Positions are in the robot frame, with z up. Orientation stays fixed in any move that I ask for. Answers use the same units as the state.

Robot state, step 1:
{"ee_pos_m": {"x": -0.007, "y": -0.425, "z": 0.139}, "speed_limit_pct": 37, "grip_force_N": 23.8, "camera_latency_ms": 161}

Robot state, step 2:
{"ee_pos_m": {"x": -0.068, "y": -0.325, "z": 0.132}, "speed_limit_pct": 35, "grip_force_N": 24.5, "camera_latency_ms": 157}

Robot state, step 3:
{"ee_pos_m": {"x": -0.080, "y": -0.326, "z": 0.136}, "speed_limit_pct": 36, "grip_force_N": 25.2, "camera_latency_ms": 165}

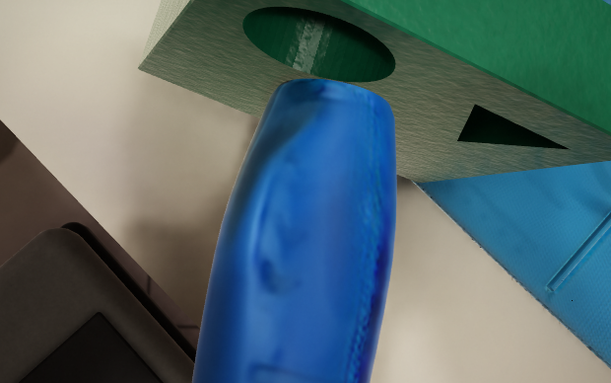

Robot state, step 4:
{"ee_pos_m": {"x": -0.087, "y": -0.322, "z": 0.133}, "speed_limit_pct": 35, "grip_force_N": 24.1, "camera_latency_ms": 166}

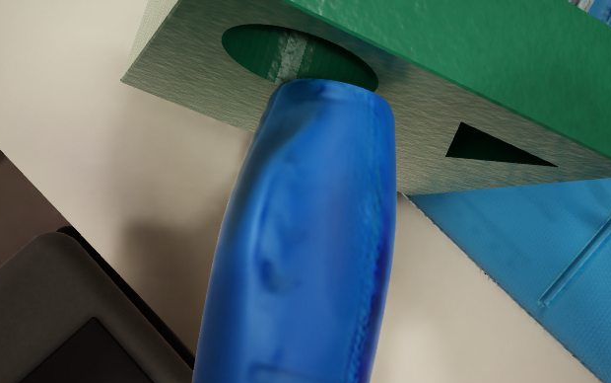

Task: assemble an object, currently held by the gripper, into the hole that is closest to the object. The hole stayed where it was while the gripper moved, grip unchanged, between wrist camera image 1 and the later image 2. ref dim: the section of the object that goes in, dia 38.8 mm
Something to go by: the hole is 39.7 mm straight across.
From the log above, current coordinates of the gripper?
{"x": -0.087, "y": -0.322, "z": 0.133}
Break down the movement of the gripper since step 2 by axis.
{"x": -0.019, "y": 0.003, "z": 0.001}
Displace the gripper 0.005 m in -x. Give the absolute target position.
{"x": -0.092, "y": -0.322, "z": 0.133}
